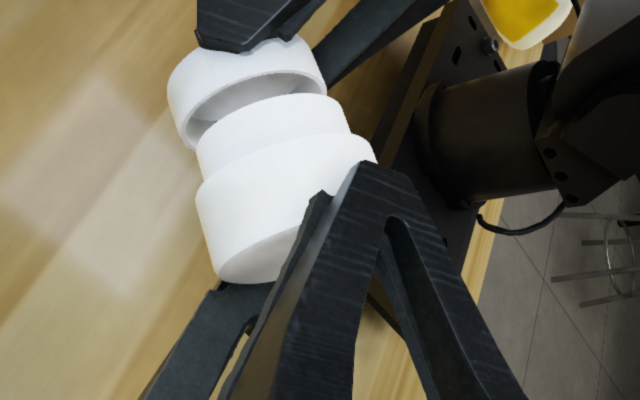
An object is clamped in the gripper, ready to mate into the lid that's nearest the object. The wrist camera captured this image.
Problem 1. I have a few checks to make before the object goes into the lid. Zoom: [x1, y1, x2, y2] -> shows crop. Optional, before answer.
[50, 0, 420, 370]
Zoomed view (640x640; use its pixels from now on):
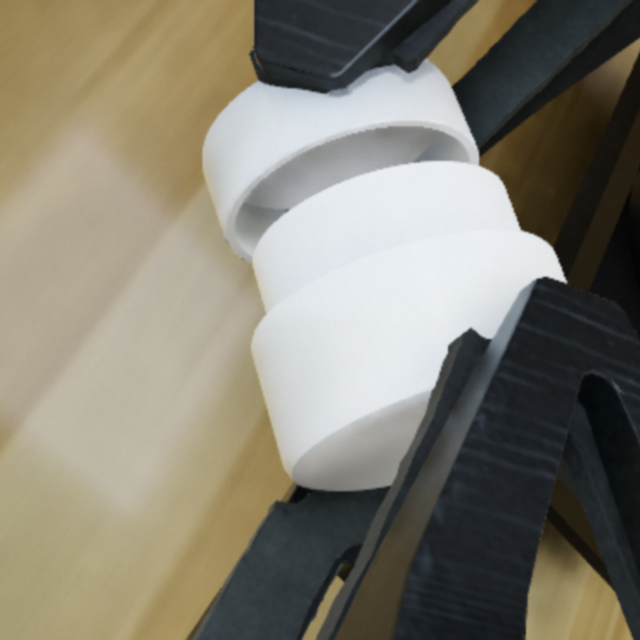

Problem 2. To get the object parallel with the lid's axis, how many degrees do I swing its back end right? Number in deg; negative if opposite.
+2

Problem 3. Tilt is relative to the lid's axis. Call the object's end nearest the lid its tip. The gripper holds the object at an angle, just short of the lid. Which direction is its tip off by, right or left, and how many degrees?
Right, 2 degrees

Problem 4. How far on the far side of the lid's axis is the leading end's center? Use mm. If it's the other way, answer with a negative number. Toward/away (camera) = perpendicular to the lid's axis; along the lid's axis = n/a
-15

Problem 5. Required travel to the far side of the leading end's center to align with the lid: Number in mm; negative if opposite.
+15
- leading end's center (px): [381, 234]
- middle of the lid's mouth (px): [355, 201]
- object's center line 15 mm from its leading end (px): [422, 357]
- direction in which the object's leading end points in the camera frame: [-0.31, -0.90, 0.31]
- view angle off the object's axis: 65 deg
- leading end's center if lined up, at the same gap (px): [387, 288]
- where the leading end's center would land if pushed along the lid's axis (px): [345, 139]
